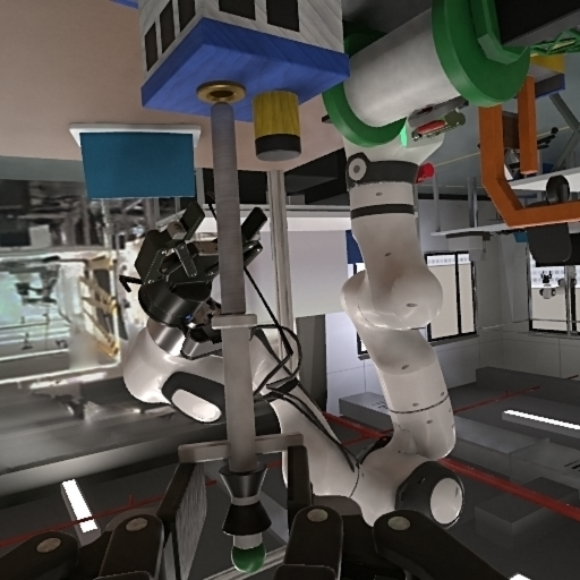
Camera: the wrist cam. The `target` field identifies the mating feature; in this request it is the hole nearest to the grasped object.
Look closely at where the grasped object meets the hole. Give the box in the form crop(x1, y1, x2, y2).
crop(170, 60, 290, 180)
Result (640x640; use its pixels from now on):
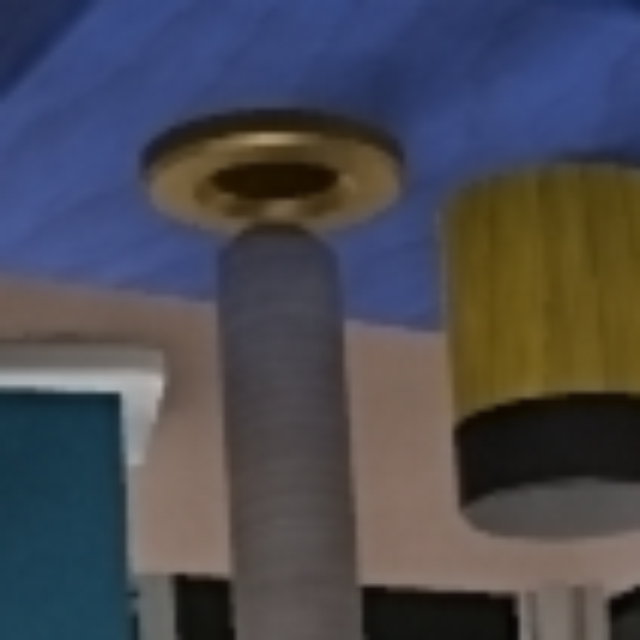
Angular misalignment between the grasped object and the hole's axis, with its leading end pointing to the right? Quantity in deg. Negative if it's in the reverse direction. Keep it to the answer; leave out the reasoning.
1
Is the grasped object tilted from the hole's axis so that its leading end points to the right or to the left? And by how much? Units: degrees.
right, 1°
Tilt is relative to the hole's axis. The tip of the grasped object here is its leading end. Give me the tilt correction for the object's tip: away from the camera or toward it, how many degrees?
Toward the camera, 7°
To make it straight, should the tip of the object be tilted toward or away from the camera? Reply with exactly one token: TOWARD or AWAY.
TOWARD
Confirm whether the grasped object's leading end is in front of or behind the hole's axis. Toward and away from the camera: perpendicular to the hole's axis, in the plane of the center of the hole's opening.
in front
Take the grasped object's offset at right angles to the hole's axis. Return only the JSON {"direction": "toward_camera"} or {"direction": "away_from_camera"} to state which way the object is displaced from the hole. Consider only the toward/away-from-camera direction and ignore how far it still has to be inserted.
{"direction": "toward_camera"}
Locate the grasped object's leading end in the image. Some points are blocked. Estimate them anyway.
[275, 235]
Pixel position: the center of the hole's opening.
[275, 191]
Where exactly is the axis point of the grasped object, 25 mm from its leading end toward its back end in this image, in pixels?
[298, 617]
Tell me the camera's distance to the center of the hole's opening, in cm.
18.2 cm
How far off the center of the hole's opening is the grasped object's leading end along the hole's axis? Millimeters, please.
3.7 mm
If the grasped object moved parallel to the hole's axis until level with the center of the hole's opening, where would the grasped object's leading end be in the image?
[271, 177]
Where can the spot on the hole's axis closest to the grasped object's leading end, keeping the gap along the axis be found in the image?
[279, 248]
